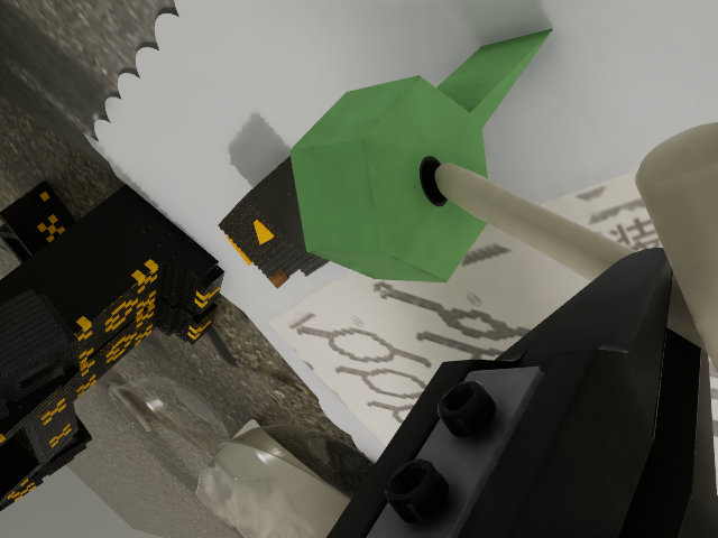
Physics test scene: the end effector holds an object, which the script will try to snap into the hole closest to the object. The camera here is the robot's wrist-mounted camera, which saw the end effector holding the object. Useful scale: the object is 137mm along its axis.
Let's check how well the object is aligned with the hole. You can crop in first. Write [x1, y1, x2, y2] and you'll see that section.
[380, 60, 590, 270]
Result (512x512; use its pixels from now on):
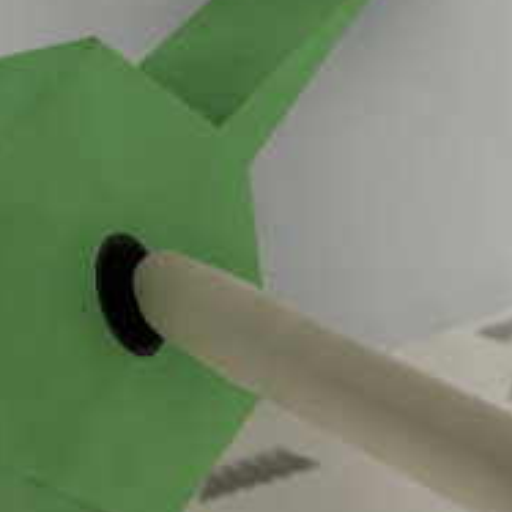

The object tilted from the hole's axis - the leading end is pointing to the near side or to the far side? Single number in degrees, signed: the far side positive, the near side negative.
35

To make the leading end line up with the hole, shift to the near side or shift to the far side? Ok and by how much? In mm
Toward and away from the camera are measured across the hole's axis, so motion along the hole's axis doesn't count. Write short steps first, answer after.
Leading end at [159, 289], hole at [132, 295]
Gap along the axis ≈ 3.9 mm
Pushed straight in, it lands at [133, 291]
Its miss has a component of 1.1 px to the far side
Scale that way ≈ 5.56 px/mm
Offset = 1.1 / 5.56 = 0.2 mm
Answer: near side, 0.2 mm

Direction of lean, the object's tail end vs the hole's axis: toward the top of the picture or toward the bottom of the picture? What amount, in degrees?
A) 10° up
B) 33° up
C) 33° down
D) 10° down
D

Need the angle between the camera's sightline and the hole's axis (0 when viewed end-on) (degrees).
50°

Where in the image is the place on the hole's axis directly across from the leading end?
[158, 293]

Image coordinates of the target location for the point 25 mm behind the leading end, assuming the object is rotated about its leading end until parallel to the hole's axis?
[345, 273]
